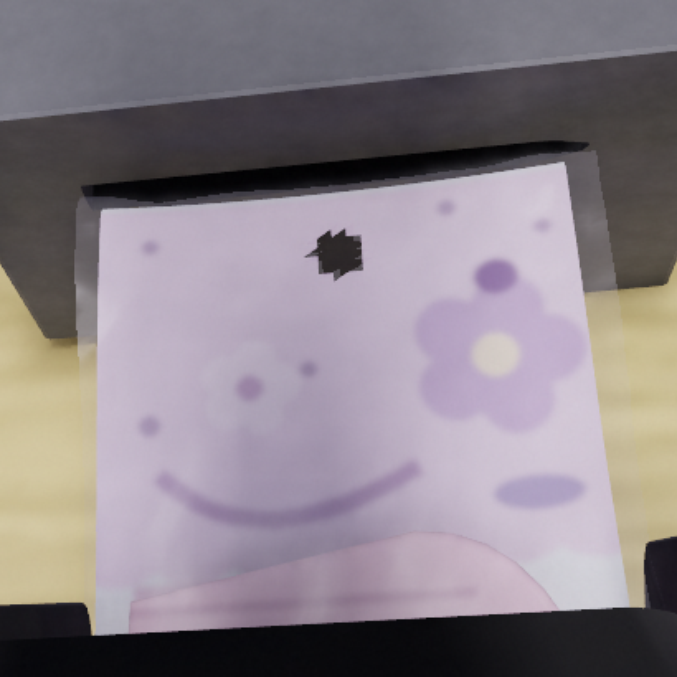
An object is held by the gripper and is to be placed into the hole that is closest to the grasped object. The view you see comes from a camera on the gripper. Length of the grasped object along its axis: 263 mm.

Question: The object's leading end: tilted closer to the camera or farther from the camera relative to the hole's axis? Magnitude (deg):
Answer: 1° closer
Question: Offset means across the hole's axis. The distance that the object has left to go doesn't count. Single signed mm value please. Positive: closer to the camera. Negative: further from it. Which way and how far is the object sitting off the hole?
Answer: 4.8
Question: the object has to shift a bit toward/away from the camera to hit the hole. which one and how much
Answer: away, 4.8 mm
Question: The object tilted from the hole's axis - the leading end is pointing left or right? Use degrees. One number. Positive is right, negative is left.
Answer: 0
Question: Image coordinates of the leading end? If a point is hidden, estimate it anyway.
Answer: (332, 176)
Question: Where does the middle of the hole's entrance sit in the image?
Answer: (332, 175)
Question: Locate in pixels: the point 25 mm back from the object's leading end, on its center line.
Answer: (347, 356)
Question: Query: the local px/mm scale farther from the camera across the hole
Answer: 4.6
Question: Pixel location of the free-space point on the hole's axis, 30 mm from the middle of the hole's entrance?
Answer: (347, 382)
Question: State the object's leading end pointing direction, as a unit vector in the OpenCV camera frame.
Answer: [-0.05, -0.93, 0.37]
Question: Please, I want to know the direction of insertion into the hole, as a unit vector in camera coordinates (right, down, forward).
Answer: [-0.04, -0.92, 0.39]
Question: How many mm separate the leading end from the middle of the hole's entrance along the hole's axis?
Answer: 3.7 mm
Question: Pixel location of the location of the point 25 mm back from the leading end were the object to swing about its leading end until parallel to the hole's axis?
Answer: (346, 354)
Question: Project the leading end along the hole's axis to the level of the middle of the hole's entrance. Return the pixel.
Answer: (331, 152)
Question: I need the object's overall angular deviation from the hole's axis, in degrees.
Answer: 1
